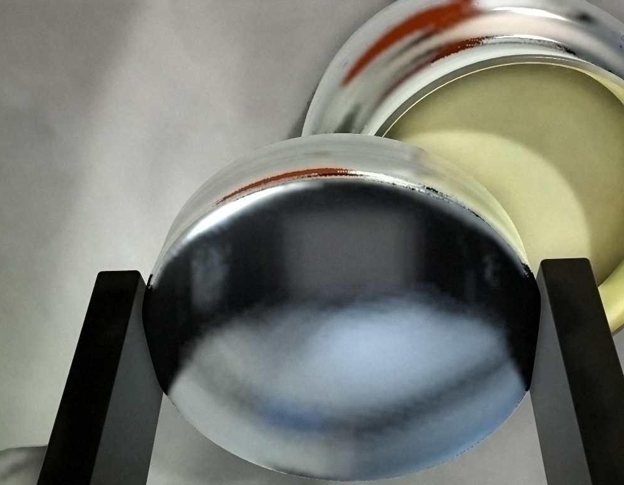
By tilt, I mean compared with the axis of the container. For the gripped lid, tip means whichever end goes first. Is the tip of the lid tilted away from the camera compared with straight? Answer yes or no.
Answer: no

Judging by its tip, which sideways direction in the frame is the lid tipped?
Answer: Right

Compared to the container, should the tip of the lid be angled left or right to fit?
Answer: Left.

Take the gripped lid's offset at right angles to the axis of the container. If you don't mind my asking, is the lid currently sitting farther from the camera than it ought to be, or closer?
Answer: farther

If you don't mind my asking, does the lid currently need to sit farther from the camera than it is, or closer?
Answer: closer

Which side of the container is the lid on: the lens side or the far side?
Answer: the far side

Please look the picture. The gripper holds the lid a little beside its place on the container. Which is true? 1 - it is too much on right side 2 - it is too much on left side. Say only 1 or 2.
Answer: 2

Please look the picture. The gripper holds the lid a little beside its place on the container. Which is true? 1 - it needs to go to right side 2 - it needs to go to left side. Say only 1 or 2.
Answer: 1

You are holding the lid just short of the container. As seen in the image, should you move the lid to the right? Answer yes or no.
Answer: Yes
